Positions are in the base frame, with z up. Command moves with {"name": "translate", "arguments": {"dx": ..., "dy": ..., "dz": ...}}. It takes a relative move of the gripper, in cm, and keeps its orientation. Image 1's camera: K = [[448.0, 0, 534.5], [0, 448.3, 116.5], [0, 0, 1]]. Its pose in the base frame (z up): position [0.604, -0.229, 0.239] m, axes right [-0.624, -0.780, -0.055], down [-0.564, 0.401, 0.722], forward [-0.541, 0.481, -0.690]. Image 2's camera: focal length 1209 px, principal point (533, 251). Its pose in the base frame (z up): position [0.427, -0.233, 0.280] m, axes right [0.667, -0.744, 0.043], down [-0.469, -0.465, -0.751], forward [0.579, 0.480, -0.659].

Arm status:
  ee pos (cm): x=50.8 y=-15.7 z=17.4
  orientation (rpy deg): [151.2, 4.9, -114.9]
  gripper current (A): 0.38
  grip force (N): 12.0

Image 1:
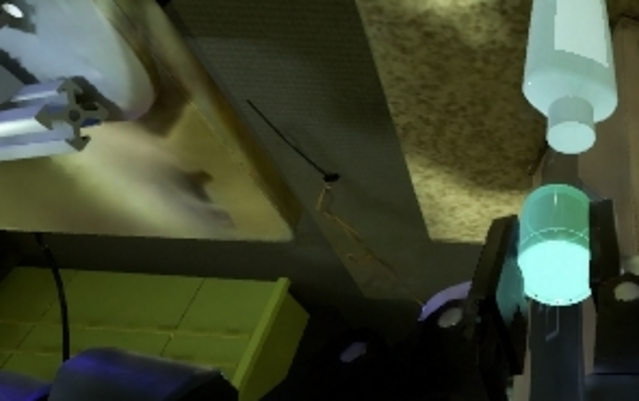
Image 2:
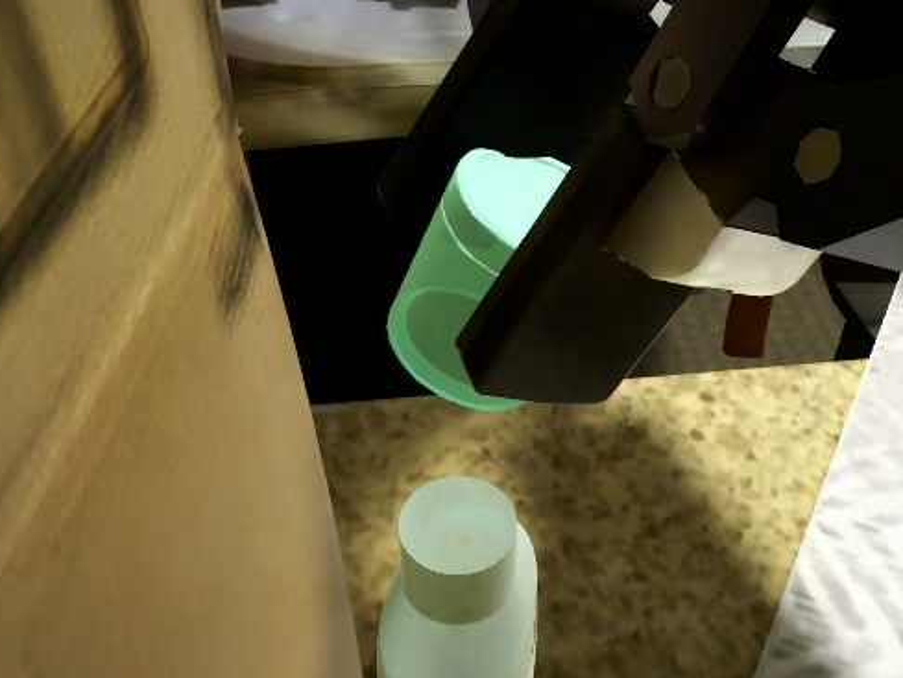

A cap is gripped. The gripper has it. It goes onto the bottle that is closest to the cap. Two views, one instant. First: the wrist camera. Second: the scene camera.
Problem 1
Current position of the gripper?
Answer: x=50.8 y=-15.7 z=17.4
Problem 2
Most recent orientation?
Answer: [151.2, 4.9, -114.9]
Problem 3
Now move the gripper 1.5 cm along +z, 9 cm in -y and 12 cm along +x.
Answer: {"name": "translate", "arguments": {"dx": 12.0, "dy": -9.0, "dz": 1.5}}
